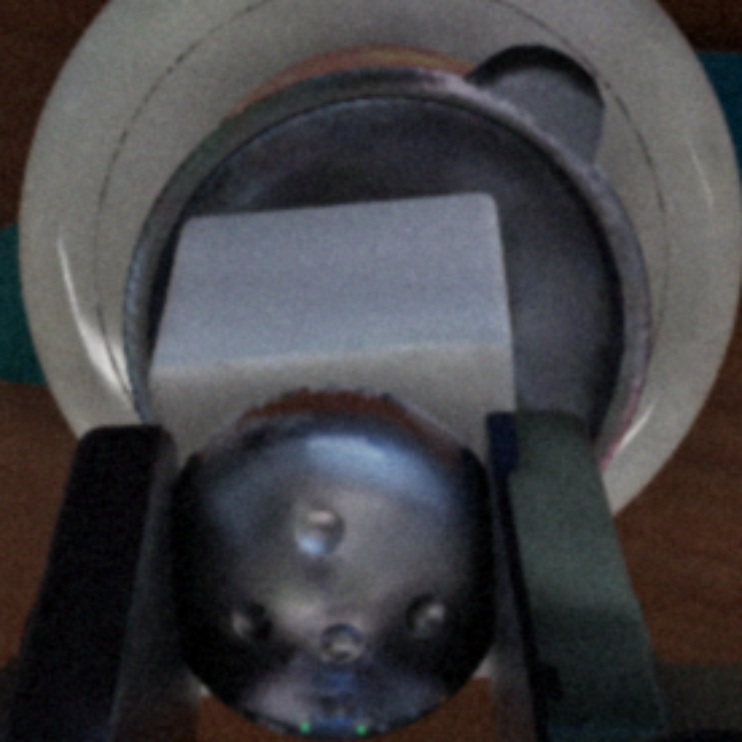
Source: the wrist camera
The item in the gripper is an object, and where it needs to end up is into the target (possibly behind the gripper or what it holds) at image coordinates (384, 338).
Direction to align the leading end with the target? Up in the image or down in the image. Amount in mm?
0.6 mm down
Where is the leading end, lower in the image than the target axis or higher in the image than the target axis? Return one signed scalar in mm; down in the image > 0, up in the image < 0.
-0.6
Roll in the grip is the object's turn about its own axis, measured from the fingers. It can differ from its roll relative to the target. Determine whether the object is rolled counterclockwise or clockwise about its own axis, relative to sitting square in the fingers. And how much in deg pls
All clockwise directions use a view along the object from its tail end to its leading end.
2° counterclockwise
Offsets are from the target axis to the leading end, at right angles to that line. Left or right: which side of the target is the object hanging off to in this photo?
left
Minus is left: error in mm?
-4.3 mm
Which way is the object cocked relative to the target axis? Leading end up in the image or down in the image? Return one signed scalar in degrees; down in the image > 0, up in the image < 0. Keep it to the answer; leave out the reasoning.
2
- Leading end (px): (349, 355)
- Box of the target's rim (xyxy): [149, 98, 622, 557]
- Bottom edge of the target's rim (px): (380, 558)
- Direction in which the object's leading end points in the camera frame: [0.05, -0.27, 0.96]
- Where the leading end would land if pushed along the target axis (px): (350, 334)
